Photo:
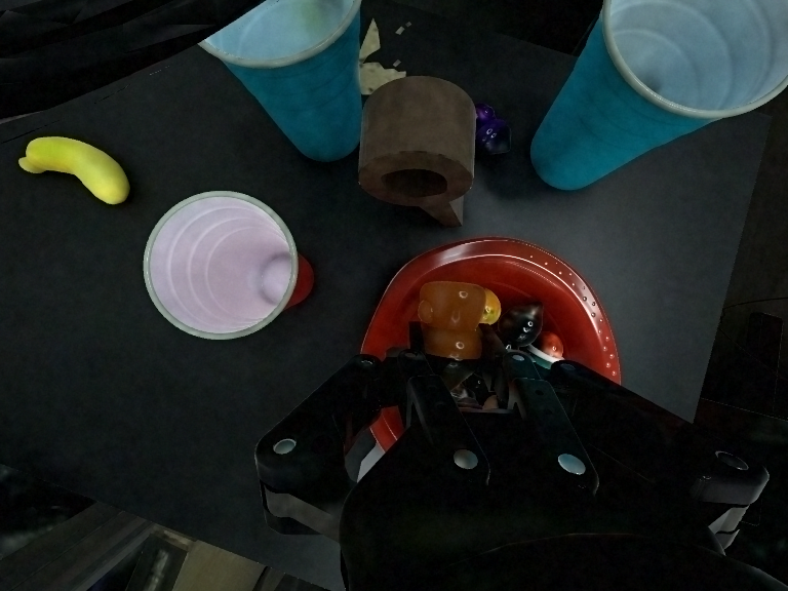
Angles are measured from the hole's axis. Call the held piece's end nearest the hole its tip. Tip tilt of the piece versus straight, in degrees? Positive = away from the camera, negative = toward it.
-2°
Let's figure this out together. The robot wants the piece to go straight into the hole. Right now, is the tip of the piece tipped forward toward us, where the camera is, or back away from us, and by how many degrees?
Forward toward us, 2 degrees.
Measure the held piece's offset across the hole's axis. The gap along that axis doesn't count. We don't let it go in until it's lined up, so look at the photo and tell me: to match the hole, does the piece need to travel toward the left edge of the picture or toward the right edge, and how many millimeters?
Toward the left edge, 24.5 mm
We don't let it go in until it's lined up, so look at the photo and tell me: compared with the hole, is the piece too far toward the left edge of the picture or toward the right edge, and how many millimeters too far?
Toward the right edge, 24.5 mm
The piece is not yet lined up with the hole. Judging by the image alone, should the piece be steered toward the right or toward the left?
Toward the left
